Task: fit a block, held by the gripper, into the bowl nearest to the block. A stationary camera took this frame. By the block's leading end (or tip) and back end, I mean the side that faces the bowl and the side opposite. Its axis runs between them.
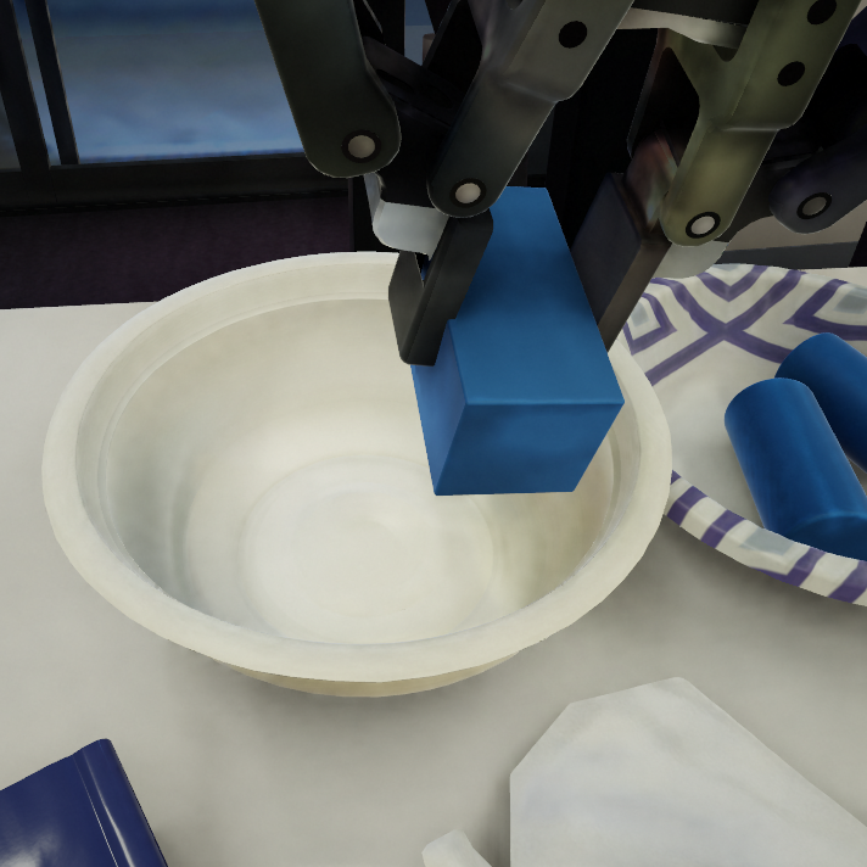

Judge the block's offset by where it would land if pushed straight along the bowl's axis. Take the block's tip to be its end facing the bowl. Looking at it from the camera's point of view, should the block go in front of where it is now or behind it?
behind
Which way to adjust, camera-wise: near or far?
Far.
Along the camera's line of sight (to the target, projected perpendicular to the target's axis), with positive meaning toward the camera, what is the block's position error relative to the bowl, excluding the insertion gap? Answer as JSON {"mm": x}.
{"mm": 18}
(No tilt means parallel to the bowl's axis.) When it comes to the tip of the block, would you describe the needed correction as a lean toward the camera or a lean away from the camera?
Toward
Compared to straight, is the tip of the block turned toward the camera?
No
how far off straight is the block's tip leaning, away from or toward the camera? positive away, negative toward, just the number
+10°
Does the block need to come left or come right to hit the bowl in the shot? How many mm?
Left, 27 mm
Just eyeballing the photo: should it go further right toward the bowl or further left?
It should go further left.
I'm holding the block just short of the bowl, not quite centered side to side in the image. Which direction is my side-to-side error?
Rightward.
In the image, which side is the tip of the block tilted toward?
Left
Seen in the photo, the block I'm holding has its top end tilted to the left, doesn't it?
No
